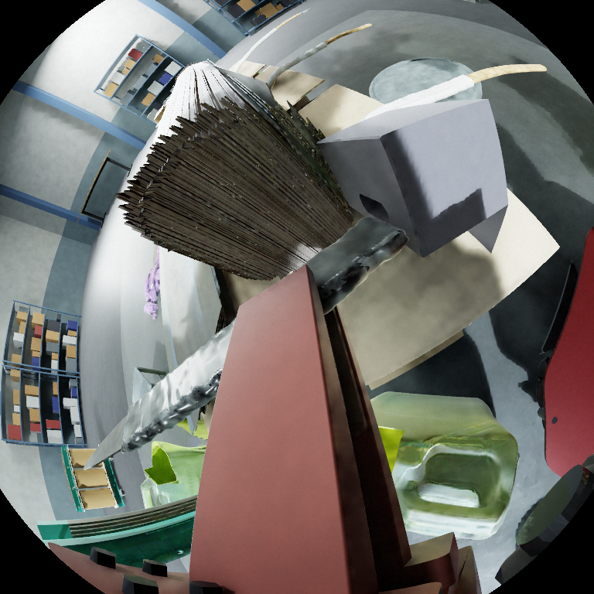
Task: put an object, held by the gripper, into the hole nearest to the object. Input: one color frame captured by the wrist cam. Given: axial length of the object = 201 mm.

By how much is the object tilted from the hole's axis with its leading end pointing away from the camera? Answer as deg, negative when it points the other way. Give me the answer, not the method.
7

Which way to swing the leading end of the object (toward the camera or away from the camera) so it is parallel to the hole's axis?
toward

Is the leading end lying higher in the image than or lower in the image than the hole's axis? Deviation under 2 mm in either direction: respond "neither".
lower

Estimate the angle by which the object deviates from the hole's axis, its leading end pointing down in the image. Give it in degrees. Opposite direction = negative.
-8

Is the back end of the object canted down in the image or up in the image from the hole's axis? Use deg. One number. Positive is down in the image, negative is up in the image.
8

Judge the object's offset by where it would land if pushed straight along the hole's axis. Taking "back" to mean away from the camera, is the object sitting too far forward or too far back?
too far forward
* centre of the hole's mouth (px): (373, 208)
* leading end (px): (388, 227)
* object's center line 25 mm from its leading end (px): (326, 276)
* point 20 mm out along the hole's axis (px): (327, 234)
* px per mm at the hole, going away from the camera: 0.7
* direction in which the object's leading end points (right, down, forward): [0.79, -0.62, -0.06]
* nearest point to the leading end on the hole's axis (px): (366, 212)
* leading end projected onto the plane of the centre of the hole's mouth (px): (396, 222)
